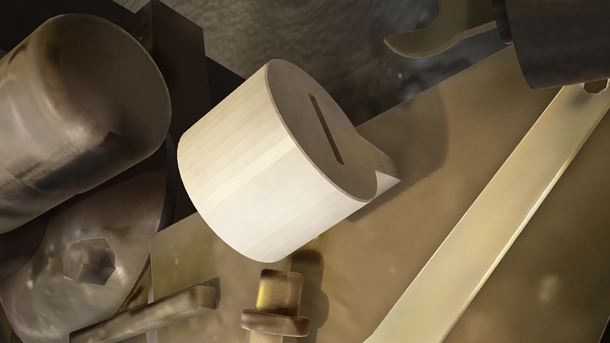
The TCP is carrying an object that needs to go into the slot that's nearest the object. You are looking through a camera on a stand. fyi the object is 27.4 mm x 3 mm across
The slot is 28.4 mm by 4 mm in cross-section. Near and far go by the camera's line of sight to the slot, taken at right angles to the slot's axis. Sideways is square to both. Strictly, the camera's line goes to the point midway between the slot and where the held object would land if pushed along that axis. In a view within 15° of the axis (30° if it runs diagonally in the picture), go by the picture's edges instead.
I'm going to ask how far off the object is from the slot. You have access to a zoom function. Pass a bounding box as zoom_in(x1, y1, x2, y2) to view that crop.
zoom_in(150, 0, 470, 320)
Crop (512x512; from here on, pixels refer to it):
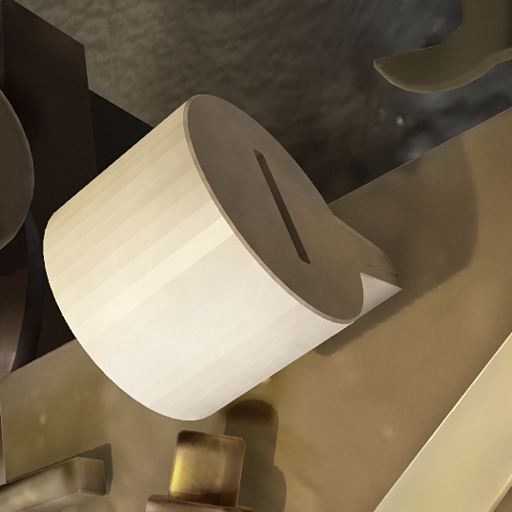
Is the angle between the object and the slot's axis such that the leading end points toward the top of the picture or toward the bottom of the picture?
up
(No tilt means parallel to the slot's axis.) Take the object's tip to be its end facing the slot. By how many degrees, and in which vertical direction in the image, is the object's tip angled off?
24° up
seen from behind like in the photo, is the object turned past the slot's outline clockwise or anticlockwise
anticlockwise
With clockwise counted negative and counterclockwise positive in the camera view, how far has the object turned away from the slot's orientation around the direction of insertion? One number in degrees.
+2°
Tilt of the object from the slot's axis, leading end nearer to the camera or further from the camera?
further
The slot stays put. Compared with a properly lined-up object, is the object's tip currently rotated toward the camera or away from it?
The tip is rotated 14° away from the camera.
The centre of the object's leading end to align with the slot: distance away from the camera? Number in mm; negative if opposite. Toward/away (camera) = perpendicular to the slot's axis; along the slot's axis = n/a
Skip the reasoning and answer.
12
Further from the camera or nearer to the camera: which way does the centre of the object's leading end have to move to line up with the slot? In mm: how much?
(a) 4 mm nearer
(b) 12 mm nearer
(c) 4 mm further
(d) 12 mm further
d
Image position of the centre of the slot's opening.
(280, 204)
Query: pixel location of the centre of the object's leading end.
(377, 27)
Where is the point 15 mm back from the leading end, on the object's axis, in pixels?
(464, 5)
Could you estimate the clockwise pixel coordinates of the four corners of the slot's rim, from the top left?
(251, 147), (263, 154), (311, 265), (300, 259)
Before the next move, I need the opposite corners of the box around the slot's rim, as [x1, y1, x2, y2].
[251, 147, 311, 265]
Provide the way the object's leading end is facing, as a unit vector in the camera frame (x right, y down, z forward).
[-0.85, 0.09, 0.52]
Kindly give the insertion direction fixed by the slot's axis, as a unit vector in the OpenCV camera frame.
[-0.75, 0.54, 0.39]
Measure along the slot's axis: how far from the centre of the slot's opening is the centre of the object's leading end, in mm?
36 mm
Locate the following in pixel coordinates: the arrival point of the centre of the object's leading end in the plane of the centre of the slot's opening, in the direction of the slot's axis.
(216, 155)
